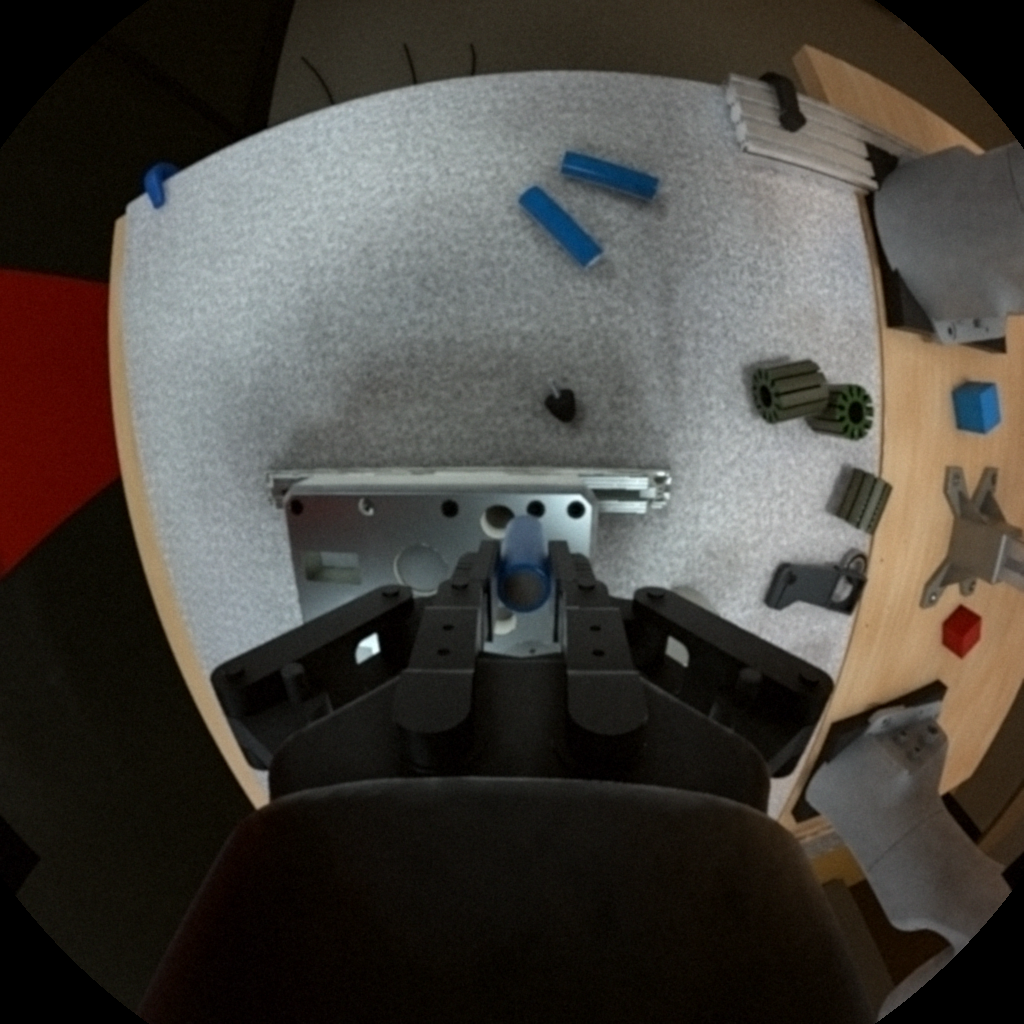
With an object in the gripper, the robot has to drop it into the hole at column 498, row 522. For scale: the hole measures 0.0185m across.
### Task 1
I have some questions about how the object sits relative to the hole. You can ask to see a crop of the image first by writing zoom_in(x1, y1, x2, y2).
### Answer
zoom_in(470, 450, 620, 600)
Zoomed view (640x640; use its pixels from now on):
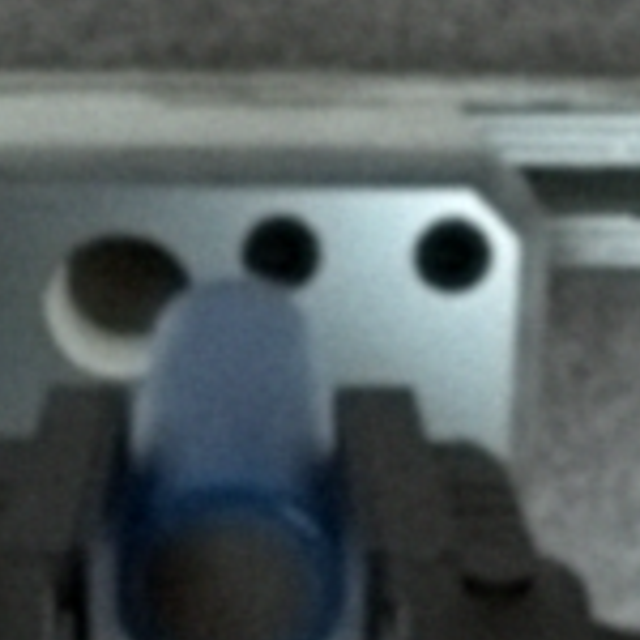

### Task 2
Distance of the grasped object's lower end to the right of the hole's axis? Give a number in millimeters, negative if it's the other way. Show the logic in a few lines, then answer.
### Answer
Leading end at [234, 354], hole at [121, 307]
Gap along the axis ≈ 26.0 mm
Pushed straight in, it lands at [235, 289]
Its miss has a component of 111.2 px right
Scale that way ≈ 8.13 px/mm
Offset = 111.2 / 8.13 = 13.7 mm
Answer: 13.7

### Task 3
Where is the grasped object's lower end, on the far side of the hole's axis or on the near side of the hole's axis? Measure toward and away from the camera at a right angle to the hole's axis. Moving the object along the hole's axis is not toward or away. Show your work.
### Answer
Leading end at [234, 354], hole at [121, 307]
Gap along the axis ≈ 26.0 mm
Pushed straight in, it lands at [235, 289]
Its miss has a component of 32.2 px to the near side
Scale that way ≈ 7.81 px/mm
Offset = 32.2 / 7.81 = 4.1 mm
Answer: Near side

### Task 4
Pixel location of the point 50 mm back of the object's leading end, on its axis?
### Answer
[230, 528]

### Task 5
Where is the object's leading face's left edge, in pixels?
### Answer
[152, 344]

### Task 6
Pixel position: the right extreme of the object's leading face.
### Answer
[316, 364]

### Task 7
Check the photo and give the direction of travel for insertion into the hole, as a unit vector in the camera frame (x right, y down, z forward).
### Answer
[0.03, -0.26, 0.97]

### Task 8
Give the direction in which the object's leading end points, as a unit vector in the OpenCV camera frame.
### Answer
[0.04, -0.24, 0.97]

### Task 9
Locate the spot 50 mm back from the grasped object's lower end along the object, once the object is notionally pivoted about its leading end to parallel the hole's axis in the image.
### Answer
[231, 536]

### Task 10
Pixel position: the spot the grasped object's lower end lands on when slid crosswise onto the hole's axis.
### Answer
[106, 374]

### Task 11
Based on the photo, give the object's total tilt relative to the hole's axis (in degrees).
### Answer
1°
